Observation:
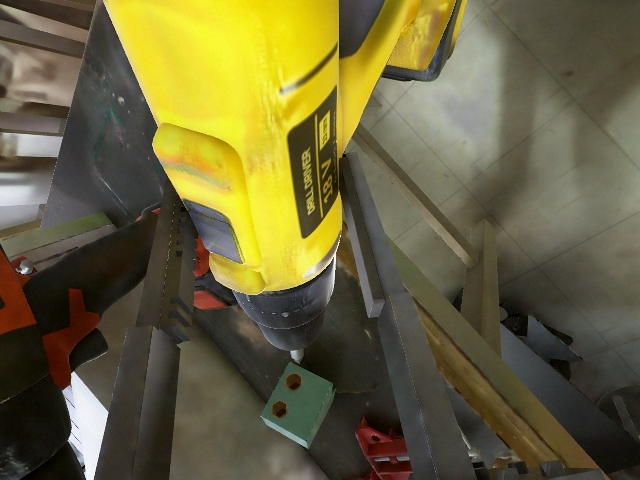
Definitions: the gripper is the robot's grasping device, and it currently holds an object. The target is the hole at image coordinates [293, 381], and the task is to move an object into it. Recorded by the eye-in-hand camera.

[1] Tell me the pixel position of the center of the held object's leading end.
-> [299, 362]
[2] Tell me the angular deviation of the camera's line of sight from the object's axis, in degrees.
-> 19 deg
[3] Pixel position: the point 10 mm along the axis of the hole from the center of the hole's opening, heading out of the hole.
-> [292, 378]
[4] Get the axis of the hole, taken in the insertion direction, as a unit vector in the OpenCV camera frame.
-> [0.01, 0.63, 0.78]
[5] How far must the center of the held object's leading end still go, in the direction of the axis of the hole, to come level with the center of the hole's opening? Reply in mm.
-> Can't tell exactly at this size: probably 53 to 88 mm. A closer look would help.
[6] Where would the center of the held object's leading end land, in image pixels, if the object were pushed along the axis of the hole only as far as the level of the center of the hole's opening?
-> [303, 384]
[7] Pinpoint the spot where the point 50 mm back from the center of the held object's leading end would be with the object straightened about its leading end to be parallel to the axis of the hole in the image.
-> [294, 336]
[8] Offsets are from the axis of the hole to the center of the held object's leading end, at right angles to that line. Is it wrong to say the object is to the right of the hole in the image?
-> No
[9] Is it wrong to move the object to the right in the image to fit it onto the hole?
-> Yes
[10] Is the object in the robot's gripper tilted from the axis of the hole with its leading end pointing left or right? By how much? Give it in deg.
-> 0 deg
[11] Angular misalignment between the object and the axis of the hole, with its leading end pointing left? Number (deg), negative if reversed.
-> 0
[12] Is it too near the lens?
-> Yes
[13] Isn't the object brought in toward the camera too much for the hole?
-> Yes
